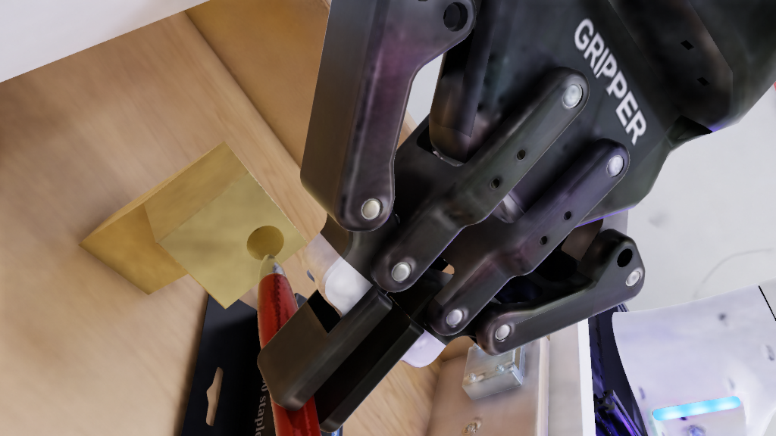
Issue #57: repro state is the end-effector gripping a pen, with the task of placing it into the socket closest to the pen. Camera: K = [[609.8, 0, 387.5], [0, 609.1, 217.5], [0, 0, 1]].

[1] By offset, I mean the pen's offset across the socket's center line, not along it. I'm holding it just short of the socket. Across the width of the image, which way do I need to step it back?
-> To the right.

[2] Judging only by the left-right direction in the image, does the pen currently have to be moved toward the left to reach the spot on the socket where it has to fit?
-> No

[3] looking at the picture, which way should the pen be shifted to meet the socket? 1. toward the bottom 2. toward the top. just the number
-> 2

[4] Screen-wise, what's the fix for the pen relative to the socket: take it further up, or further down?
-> Take it further up on the screen.

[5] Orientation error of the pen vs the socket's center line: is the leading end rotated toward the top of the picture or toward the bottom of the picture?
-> Up

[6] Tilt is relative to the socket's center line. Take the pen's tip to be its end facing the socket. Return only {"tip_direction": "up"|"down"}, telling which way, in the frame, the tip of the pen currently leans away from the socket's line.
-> {"tip_direction": "up"}

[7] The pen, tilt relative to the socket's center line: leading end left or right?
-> Right

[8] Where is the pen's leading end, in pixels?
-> (269, 258)

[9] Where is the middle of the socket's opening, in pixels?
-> (265, 243)

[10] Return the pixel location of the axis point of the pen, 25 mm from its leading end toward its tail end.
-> (276, 304)

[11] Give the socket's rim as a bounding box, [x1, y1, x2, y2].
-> [246, 225, 283, 260]

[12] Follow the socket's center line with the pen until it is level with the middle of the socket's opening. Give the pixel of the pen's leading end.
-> (262, 247)

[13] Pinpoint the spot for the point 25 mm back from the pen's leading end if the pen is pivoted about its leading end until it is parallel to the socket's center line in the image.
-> (291, 292)
